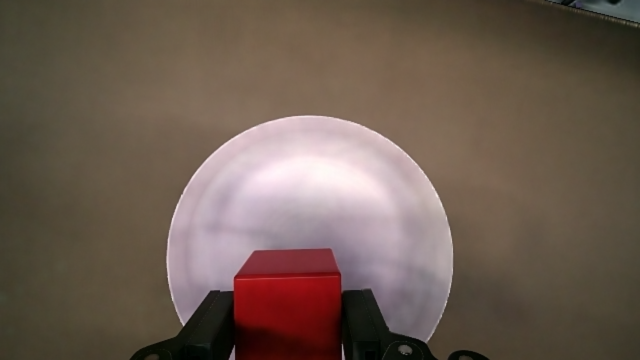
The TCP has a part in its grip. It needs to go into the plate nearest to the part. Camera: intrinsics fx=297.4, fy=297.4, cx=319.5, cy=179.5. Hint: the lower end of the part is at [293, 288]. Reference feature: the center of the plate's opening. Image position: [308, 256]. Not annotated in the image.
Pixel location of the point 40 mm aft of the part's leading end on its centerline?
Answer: [289, 319]

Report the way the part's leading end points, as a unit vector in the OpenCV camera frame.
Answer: [-0.05, 0.00, 1.00]

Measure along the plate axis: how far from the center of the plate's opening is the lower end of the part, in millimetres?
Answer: Hard to tell from nearly end-on: probably 1 to 22 mm. A look from the side would settle it.

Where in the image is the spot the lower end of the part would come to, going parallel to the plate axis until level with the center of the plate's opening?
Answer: [294, 284]

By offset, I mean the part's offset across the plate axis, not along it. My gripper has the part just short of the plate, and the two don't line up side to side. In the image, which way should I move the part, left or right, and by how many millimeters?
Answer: Right, 5.1 mm

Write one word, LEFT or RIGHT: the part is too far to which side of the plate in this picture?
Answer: LEFT

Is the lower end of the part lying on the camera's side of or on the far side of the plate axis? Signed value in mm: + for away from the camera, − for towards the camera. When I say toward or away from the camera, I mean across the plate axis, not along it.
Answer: +19.1
